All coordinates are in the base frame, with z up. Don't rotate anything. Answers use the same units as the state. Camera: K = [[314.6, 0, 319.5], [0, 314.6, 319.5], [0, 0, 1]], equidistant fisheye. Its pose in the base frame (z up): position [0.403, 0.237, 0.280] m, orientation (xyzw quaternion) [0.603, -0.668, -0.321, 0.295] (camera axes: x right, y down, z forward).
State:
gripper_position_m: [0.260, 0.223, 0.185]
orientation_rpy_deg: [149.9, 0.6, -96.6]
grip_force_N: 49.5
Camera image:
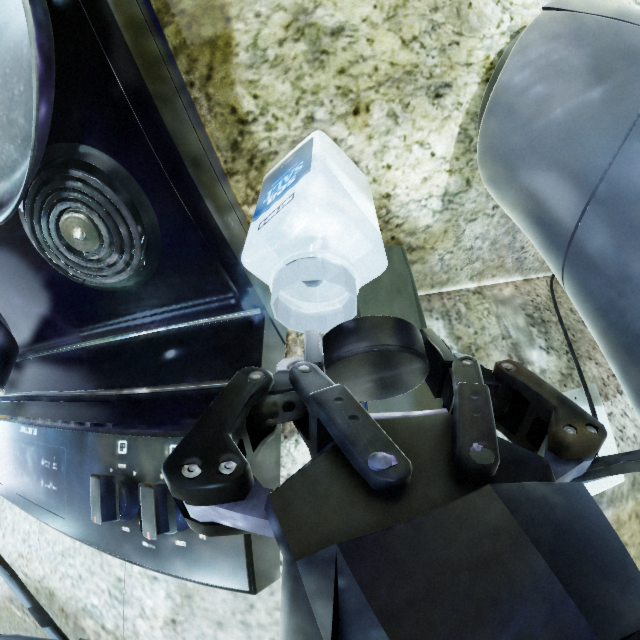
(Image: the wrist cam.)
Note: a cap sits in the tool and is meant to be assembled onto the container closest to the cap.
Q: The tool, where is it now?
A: [0.260, 0.223, 0.185]
